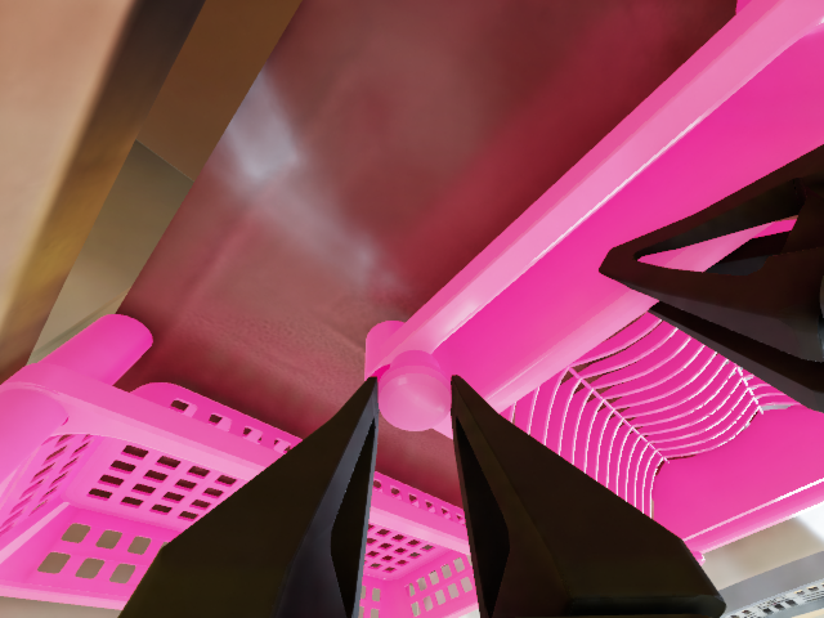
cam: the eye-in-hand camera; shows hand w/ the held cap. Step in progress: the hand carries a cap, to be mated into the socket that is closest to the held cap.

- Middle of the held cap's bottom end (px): [414, 372]
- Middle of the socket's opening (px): [395, 382]
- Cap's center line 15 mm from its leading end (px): [414, 394]
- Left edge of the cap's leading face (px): [389, 373]
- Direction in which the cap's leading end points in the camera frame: [0.01, -0.39, 0.92]
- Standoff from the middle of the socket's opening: 5.6 mm
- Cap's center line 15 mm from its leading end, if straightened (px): [419, 398]
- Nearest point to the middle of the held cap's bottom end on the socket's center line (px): [395, 391]
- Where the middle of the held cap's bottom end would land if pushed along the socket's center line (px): [413, 363]
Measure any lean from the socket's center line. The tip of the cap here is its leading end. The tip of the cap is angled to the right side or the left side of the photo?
It is angled to the right side.
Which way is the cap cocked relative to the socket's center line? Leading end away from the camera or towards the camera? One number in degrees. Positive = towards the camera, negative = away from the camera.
-9
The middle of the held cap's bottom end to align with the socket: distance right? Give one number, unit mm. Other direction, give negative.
-9.3
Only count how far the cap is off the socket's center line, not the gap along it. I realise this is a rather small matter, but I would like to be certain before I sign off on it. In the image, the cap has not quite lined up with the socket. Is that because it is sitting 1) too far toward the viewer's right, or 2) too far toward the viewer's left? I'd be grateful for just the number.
1
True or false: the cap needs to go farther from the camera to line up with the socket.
True
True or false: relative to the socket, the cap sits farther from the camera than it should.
False
